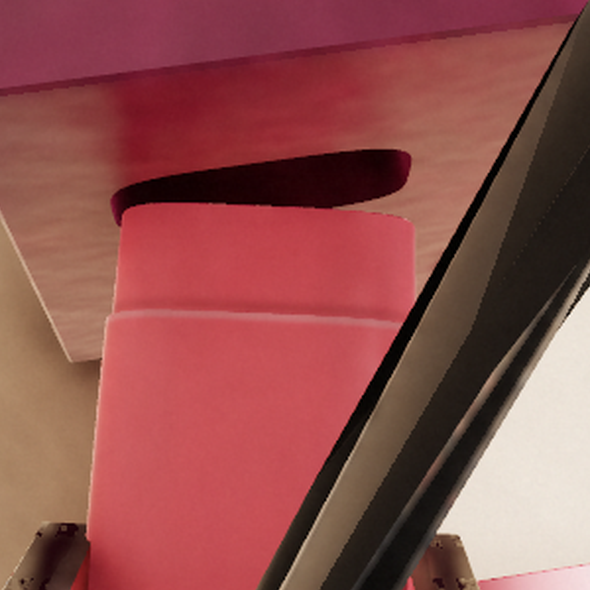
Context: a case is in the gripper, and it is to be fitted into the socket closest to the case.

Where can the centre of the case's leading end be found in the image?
[268, 229]
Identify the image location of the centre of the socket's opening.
[262, 191]
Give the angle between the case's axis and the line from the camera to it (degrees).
71 degrees
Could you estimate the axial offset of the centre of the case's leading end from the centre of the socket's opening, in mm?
5.8 mm
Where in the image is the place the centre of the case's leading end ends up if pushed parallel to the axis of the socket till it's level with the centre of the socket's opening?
[262, 191]
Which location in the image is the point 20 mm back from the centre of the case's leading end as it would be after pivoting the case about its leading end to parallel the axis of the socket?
[290, 371]
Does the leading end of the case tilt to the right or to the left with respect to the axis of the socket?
right
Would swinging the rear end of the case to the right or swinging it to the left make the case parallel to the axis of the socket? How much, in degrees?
right, 11 degrees
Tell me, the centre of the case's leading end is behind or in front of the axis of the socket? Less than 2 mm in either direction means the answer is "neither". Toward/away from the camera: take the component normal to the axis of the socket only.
neither
